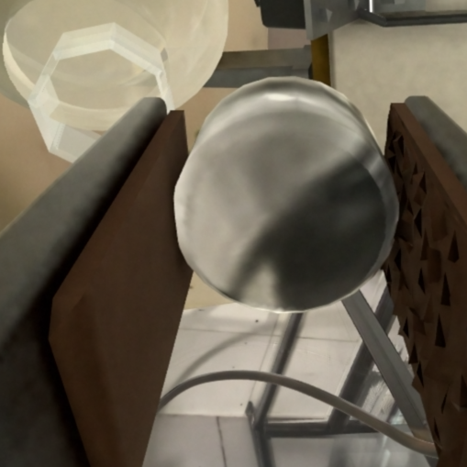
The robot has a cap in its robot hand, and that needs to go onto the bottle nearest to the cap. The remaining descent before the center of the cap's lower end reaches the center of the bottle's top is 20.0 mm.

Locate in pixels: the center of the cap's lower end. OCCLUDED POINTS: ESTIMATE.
(286, 169)

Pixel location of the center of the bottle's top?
(105, 111)

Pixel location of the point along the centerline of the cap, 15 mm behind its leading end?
(286, 211)

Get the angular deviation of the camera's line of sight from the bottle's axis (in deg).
18

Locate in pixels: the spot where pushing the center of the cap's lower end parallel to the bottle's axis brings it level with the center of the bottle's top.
(261, 128)

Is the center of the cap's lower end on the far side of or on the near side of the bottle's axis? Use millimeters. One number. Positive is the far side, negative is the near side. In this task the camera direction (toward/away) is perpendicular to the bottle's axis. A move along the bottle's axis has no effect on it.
9.7

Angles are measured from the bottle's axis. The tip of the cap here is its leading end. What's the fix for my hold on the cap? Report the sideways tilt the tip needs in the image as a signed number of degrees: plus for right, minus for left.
-13°

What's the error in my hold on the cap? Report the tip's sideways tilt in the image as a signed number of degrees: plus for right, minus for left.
13°

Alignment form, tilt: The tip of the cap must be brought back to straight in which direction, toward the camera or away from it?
The tip must be brought back 4° toward the camera.
